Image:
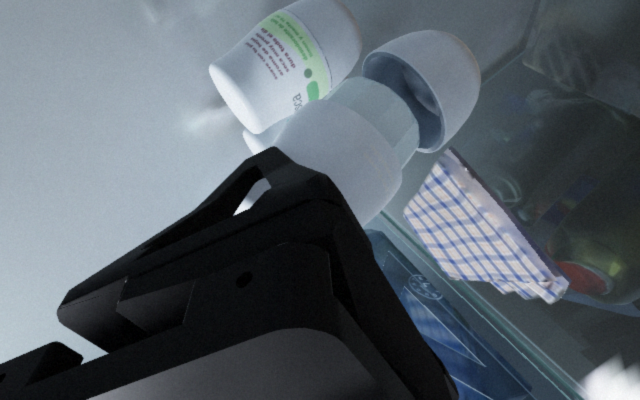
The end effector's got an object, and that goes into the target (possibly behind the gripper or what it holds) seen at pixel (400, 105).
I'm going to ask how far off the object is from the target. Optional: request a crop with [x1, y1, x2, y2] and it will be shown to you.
[270, 0, 520, 250]
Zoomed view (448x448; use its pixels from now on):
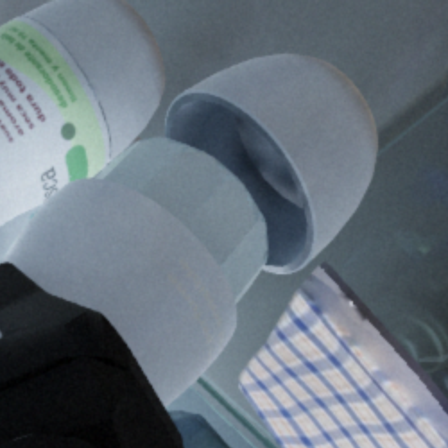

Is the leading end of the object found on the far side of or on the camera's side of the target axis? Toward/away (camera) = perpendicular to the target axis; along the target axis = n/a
Far side

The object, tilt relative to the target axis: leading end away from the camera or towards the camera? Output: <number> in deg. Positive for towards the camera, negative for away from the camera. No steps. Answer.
-10

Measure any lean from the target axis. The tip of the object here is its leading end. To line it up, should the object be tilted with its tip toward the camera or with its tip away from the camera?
Tilt it 10° with its tip toward the camera.

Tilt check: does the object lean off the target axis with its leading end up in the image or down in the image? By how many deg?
10° up

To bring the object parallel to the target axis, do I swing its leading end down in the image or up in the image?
Down
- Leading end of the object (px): (189, 215)
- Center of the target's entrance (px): (233, 188)
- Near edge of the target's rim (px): (279, 154)
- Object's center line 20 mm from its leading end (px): (143, 267)
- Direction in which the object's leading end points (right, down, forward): [0.62, -0.71, 0.34]
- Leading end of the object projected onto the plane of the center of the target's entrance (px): (227, 186)
